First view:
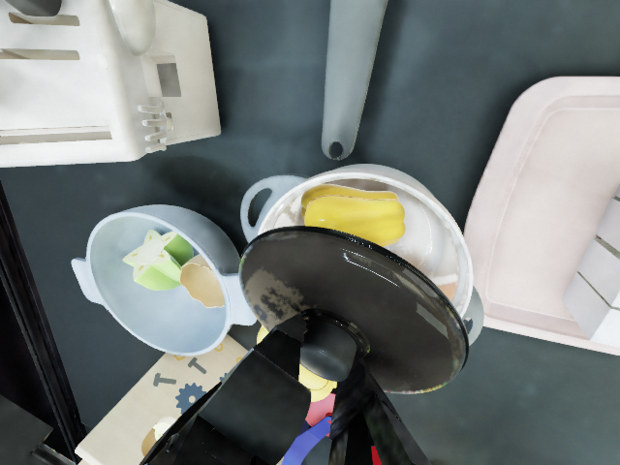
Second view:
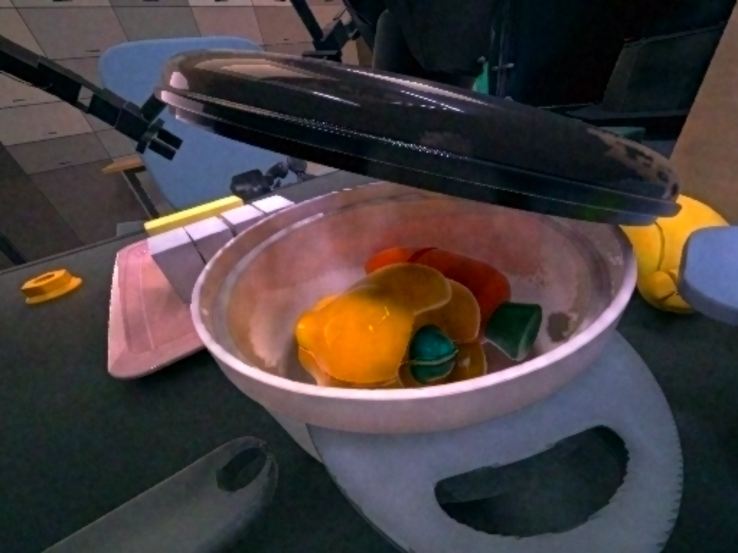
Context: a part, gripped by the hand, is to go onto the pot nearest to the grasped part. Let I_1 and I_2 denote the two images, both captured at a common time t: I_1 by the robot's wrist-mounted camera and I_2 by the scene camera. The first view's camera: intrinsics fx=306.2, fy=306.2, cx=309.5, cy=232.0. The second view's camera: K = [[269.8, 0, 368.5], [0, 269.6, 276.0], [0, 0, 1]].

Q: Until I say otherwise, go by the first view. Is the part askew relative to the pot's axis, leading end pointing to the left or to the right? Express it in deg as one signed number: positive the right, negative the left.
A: 6

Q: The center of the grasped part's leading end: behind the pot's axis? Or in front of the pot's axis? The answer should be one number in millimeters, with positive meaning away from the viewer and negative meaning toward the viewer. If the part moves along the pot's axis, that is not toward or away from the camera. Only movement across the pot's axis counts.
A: 8.6

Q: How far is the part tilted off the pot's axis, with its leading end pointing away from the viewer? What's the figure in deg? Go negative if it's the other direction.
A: -20

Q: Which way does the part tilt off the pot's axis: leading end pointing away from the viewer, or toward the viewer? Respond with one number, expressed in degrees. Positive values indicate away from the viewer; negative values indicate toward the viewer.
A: -20
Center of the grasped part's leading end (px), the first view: [340, 314]
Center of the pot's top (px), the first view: [352, 279]
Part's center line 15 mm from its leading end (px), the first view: [328, 340]
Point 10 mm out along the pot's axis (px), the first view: [349, 290]
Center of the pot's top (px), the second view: [388, 227]
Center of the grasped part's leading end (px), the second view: [407, 154]
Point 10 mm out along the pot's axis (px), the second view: [385, 196]
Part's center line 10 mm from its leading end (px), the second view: [417, 114]
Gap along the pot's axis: 19.8 mm
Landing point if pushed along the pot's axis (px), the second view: [412, 219]
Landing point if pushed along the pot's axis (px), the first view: [347, 291]
